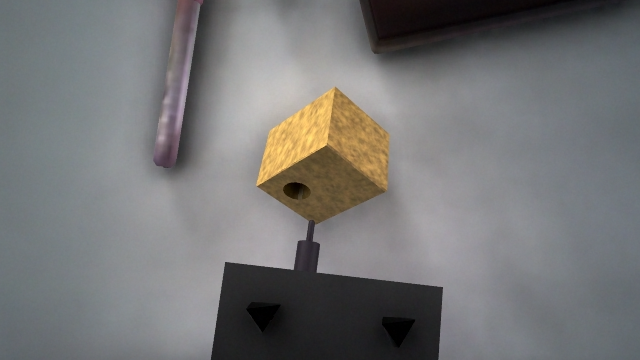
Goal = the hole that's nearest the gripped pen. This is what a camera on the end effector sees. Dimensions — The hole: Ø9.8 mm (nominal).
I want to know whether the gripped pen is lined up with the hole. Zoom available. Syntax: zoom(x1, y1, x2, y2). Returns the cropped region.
zoom(280, 150, 390, 260)
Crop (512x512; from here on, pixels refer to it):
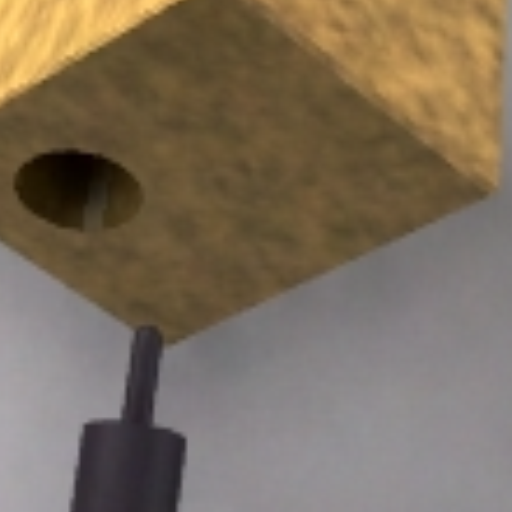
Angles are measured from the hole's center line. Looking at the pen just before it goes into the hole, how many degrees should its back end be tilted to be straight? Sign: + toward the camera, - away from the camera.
+19°
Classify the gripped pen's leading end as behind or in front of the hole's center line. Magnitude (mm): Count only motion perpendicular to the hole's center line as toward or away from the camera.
behind, 0.4 mm
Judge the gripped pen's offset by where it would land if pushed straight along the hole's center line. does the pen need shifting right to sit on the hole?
no
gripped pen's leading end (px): (149, 324)
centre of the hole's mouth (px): (78, 191)
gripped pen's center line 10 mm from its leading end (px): (131, 458)
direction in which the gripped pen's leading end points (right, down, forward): [0.13, -0.93, 0.35]
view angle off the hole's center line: 53 deg
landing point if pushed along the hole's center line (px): (167, 209)
